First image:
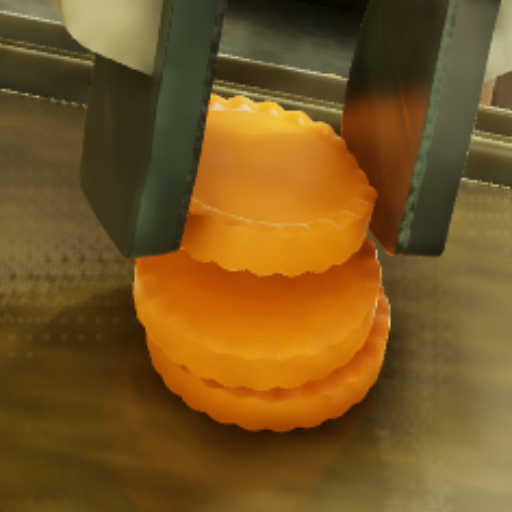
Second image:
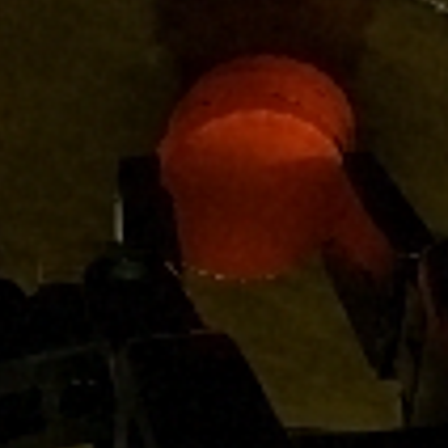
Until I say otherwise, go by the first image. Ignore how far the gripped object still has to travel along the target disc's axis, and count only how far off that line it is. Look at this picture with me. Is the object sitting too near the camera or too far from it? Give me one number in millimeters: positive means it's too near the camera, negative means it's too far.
-2.9 mm

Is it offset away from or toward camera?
Away

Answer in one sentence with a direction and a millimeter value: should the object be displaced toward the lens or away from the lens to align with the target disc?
It should be displaced 2.9 mm toward the lens.

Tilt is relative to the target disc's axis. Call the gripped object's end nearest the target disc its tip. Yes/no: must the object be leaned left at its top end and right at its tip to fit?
yes

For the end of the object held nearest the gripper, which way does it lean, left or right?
right

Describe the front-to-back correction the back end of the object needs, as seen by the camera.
Leaning toward the camera

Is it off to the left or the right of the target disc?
left

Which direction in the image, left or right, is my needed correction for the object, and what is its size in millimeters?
Right, 2.9 mm
